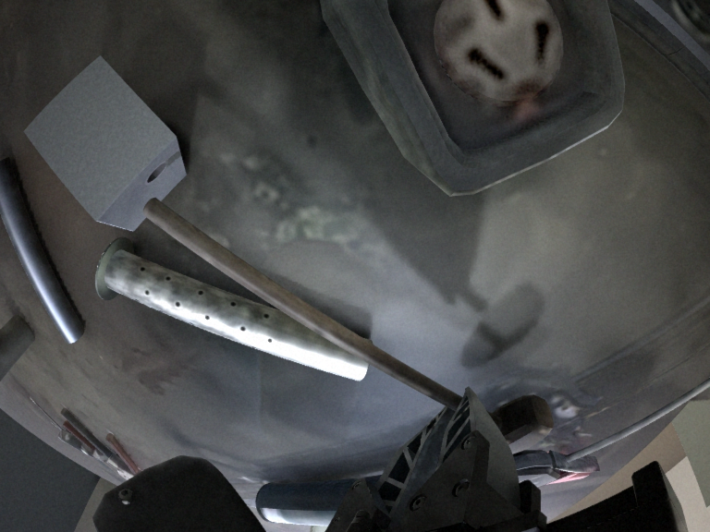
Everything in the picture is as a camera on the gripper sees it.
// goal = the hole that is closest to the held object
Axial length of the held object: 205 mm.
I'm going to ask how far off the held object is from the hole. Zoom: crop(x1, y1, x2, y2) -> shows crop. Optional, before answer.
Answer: crop(70, 140, 220, 290)
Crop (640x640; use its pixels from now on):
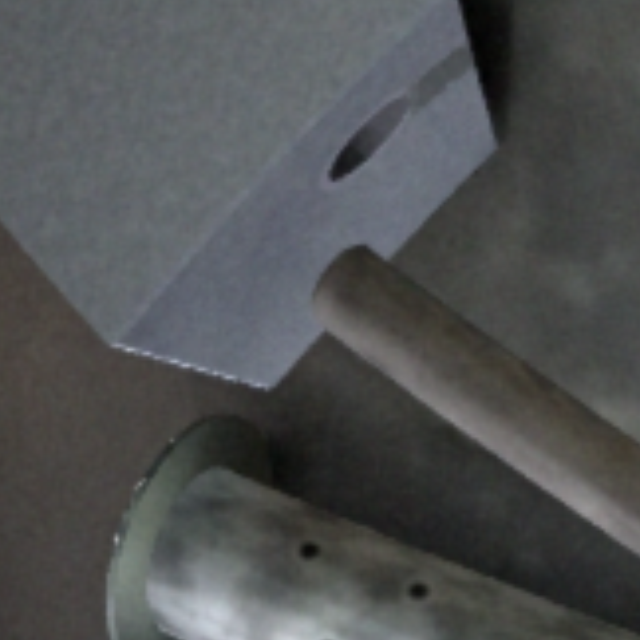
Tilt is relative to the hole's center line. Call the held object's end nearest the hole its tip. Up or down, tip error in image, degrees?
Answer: Down 9°
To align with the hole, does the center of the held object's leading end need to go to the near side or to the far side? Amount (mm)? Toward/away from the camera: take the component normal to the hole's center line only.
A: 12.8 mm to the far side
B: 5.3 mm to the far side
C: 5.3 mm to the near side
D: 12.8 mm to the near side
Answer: B
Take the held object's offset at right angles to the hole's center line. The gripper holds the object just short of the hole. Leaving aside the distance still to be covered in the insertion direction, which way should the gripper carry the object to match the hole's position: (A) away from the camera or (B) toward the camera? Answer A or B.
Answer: A
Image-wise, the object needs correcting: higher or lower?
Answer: Higher
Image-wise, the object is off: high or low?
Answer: Low
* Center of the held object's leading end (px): (332, 277)
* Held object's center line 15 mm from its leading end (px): (476, 380)
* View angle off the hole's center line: 74 degrees
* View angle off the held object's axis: 71 degrees
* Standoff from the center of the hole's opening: 7.4 mm
